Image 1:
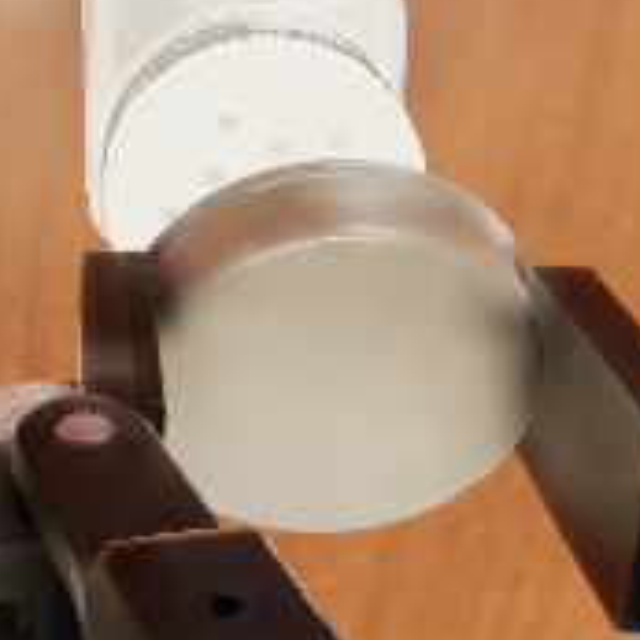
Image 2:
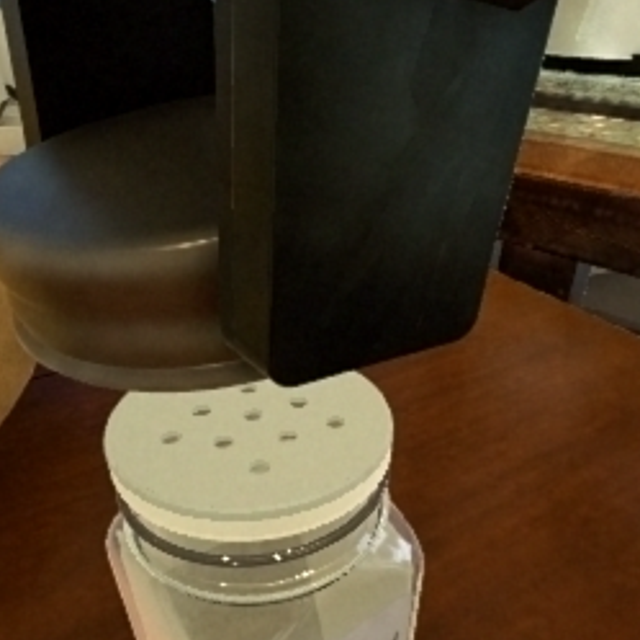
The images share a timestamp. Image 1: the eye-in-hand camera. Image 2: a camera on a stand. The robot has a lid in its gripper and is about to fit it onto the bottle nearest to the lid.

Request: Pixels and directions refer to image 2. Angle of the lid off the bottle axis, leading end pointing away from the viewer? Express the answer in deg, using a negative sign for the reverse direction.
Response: +5
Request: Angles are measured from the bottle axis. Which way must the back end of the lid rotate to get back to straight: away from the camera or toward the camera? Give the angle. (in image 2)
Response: Away from the camera, 5°
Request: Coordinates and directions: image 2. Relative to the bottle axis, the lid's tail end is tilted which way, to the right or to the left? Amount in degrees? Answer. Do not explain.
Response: 8° left
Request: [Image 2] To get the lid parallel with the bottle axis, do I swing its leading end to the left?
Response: yes
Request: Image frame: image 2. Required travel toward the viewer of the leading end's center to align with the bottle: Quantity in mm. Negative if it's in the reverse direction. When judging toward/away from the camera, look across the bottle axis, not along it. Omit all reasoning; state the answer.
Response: -4.7
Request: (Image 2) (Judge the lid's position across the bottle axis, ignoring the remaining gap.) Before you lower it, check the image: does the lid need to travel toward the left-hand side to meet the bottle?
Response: No
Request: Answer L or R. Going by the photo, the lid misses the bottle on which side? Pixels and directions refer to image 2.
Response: L
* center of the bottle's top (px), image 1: (265, 202)
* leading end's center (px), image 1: (320, 320)
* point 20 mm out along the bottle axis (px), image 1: (286, 283)
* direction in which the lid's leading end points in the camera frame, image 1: [0.00, -0.56, 0.83]
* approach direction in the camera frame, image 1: [0.02, -0.42, 0.91]
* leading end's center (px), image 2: (229, 266)
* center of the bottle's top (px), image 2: (252, 414)
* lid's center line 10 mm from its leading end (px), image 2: (205, 170)
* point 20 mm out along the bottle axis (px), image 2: (239, 274)
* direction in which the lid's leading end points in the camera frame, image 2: [0.09, 0.70, 0.70]
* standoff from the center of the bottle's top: 22.7 mm
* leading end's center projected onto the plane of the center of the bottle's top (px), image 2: (246, 435)
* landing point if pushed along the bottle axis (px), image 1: (293, 225)
